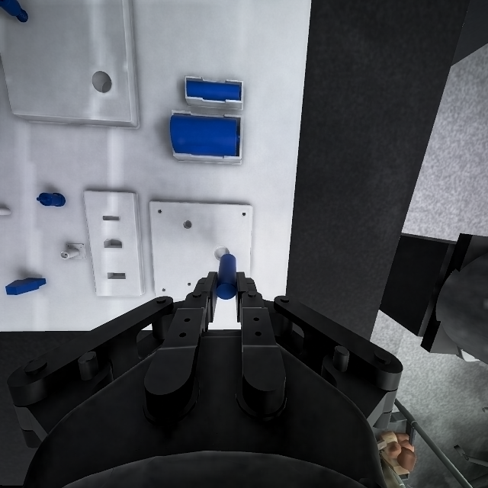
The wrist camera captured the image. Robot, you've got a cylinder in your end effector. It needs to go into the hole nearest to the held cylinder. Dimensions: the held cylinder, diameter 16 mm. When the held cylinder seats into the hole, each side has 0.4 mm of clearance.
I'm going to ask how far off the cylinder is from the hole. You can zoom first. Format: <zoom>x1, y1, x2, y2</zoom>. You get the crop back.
<zoom>190, 210, 290, 310</zoom>
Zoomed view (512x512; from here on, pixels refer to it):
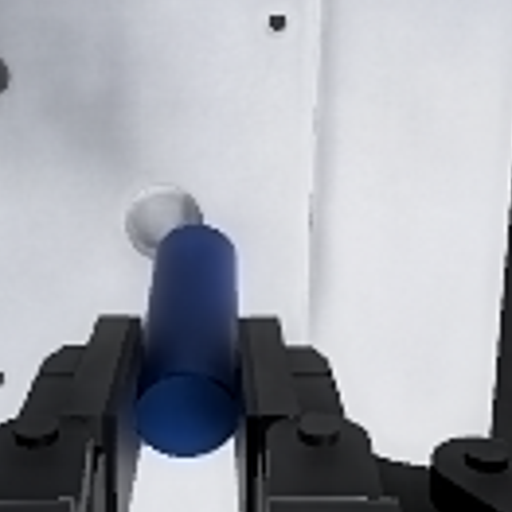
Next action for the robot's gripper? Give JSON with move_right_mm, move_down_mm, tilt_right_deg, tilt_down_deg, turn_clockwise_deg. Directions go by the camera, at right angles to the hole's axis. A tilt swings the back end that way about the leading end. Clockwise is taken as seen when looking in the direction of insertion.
{"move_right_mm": -7.7, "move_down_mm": -0.1, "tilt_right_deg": 1, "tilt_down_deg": -12, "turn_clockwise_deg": 0}
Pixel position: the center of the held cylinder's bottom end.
(196, 259)
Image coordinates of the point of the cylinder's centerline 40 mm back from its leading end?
(188, 381)
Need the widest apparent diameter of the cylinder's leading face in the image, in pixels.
82 px
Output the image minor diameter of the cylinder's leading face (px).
71 px
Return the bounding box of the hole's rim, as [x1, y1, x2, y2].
[124, 186, 203, 260]
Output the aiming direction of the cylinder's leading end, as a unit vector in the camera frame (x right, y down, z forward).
[-0.05, -0.40, 0.92]
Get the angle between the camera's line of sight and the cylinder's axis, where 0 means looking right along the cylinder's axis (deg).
29 degrees
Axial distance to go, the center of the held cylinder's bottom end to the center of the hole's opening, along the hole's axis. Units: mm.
Hard to tell from nearly end-on: roughly 18 to 40 mm. A look from the side would help.
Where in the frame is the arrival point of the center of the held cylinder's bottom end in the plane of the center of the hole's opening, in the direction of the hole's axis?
(198, 223)
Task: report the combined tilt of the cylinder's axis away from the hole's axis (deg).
12 degrees
